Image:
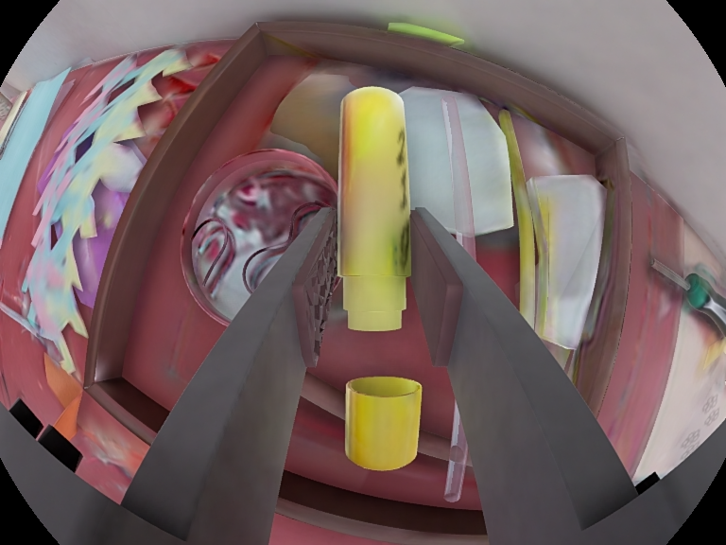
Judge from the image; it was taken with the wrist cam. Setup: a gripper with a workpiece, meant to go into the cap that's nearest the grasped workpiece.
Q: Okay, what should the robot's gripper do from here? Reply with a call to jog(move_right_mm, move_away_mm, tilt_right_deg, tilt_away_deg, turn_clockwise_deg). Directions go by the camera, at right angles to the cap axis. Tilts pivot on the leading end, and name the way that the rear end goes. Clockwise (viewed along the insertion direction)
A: jog(3.6, -3.0, 1, 3, 0)
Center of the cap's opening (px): (384, 385)
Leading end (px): (374, 327)
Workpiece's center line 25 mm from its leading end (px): (374, 249)
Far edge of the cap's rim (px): (383, 377)
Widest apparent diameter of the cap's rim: 66 px
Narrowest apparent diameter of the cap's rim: 19 px
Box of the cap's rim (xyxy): [350, 377, 416, 396]
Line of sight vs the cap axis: 72.9 degrees
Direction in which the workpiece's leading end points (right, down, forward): [0.00, 1.00, -0.06]
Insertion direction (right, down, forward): [-0.02, 0.99, -0.10]
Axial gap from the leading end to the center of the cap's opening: 18.8 mm
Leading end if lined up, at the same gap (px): (385, 328)
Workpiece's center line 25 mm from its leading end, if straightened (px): (376, 250)
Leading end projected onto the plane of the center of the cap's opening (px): (373, 383)
